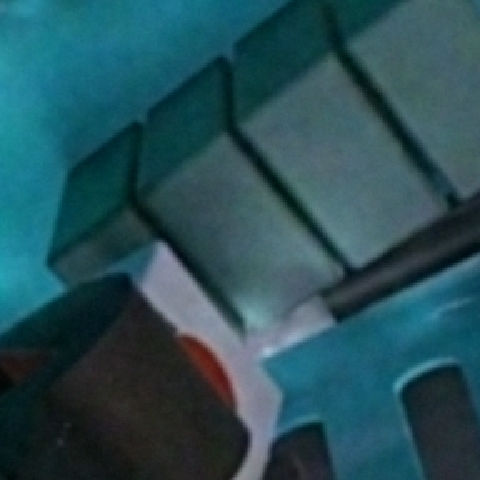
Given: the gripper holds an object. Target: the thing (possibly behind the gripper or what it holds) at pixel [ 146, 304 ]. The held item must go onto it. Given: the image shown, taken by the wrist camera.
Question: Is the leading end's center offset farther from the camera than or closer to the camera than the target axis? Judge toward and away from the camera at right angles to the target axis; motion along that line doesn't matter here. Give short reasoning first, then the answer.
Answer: Leading end at (177, 341), target at (146, 304)
Gap along the axis ≈ 16.6 mm
Pushed straight on, it lands at (180, 291)
Its miss has a component of 14.9 px closer to the camera
Scale that way ≈ 4.78 px/mm
Offset = 14.9 / 4.78 = 3.1 mm
Answer: closer
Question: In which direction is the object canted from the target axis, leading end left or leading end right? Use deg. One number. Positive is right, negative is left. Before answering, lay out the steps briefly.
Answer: Leading end at (177, 341)
10 mm back along its center line: (163, 376)
If it were straight, that would be at (175, 375)
The difference has a component of 11.9 px left
At about 6.19 px/mm, that's 11.9 / 6.19 = 1.9 mm
Its tail end leans asin(1.9 / 10) = 11° that way, so its leading end points right
Answer: 11
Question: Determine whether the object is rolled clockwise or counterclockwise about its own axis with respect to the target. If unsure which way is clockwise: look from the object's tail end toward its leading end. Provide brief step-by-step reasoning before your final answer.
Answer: Across its leading end, its midline runs from (113, 263) to (237, 415)
Matched to the target, that would run from (111, 265) to (240, 414)
So it's rolled about 2° clockwise
Answer: clockwise
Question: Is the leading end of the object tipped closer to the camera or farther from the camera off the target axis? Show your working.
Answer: Leading end at (177, 341)
10 mm back along its center line: (163, 376)
If it were straight, that would be at (175, 375)
The difference has a component of 2.8 px farther from the camera
At about 5.1 px/mm, that's 2.8 / 5.1 = 0.5 mm
Its tail end leans asin(0.5 / 10) = 3° that way, so its leading end points closer to the camera
Answer: closer
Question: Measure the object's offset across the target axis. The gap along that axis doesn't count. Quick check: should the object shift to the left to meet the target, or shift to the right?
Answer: It should shift to the left.
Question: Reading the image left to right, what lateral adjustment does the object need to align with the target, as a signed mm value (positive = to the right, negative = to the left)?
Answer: -5.8 mm
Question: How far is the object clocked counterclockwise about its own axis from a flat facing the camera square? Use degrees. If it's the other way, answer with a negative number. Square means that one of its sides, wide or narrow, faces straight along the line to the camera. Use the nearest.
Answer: -35
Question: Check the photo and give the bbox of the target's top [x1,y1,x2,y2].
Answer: [40, 203, 250, 395]
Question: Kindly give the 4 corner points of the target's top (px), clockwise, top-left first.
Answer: (40, 266), (124, 203), (250, 341), (166, 395)
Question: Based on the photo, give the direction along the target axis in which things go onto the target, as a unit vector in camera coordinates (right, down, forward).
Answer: [0.06, -0.57, 0.82]
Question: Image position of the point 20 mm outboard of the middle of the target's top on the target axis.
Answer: (141, 366)
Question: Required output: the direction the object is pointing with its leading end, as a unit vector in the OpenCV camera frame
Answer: [0.25, -0.59, 0.77]
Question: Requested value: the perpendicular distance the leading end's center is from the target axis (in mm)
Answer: 6.6 mm
